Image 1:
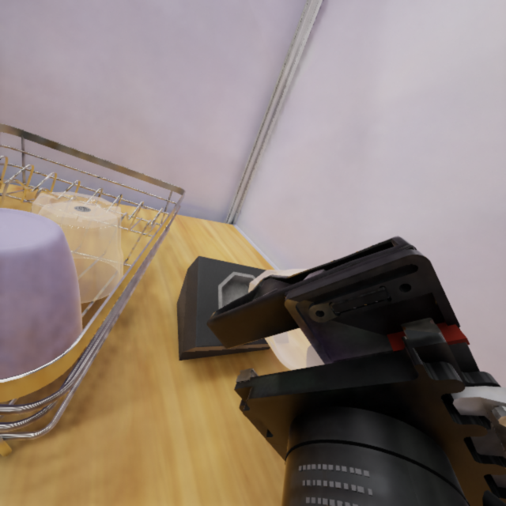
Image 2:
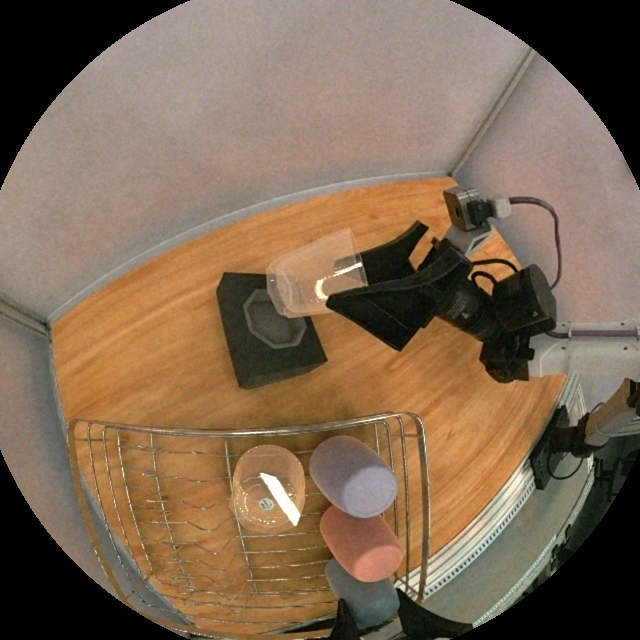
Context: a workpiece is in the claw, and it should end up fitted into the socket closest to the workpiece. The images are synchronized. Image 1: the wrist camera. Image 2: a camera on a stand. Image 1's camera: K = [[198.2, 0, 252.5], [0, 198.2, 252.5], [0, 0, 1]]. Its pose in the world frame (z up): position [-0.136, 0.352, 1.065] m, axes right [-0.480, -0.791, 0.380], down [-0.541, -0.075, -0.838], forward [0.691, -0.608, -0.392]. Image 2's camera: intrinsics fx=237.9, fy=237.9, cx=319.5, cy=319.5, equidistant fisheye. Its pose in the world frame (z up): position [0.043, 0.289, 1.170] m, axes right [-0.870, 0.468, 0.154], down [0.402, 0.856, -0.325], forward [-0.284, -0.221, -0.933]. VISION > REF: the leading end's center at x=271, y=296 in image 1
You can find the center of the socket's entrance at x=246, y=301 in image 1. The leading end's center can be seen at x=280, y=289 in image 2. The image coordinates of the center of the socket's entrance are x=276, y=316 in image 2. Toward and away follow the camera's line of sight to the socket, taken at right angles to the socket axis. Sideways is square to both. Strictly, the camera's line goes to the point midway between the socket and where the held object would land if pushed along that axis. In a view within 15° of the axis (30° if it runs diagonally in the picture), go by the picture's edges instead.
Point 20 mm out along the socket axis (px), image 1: x=255, y=296
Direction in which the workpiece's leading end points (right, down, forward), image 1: [-0.32, -0.02, 0.95]
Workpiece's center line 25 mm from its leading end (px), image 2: x=301, y=283
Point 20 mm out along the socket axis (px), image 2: x=284, y=307
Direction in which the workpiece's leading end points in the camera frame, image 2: [-0.93, 0.21, 0.29]
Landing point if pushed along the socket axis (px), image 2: x=271, y=301
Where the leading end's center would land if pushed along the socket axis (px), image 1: x=259, y=302
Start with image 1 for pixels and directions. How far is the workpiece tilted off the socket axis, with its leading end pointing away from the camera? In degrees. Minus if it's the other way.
28
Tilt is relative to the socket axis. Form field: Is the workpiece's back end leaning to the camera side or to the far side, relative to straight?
The back end leans 28° to the camera side.
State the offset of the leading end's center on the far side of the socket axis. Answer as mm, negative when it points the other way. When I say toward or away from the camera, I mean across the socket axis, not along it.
19
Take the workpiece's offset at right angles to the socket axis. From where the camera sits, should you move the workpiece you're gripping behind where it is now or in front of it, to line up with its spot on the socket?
In front
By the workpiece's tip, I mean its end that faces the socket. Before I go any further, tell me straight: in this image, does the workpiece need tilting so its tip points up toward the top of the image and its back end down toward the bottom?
No
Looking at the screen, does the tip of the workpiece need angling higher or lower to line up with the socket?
Lower
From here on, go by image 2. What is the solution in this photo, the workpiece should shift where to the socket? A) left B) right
B
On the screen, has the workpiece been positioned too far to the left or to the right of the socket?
It has been positioned too far to the left.
